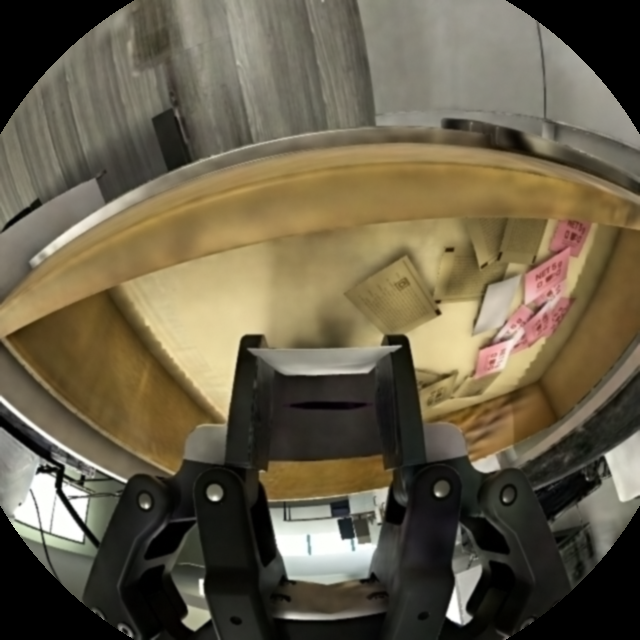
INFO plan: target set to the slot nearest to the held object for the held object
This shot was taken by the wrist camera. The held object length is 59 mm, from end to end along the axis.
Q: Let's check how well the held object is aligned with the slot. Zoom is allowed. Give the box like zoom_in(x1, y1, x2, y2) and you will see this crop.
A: zoom_in(230, 270, 460, 500)
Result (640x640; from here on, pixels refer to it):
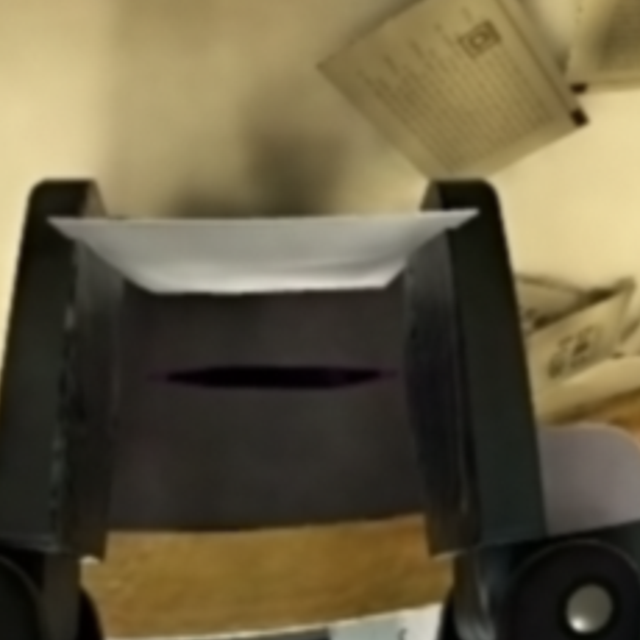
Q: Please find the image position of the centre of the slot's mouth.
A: (278, 377)
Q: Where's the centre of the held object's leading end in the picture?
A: (271, 290)
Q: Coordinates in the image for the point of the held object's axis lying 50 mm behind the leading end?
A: (257, 237)
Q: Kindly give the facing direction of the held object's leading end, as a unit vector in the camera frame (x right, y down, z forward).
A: [0.05, 0.31, 0.95]
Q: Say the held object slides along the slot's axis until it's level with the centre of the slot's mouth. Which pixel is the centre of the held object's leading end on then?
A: (257, 304)
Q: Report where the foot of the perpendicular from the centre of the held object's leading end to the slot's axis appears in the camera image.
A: (293, 369)
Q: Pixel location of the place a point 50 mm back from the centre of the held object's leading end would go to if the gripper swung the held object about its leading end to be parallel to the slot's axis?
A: (387, 165)
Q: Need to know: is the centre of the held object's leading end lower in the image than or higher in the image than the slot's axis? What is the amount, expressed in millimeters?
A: higher, 13.2 mm
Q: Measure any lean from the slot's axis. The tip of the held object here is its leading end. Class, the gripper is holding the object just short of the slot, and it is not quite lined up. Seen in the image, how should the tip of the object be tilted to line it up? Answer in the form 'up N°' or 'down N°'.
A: down 9°
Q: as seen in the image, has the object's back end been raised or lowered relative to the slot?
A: it's been lowered.
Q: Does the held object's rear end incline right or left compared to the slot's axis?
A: left
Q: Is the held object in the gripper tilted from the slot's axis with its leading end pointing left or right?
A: right
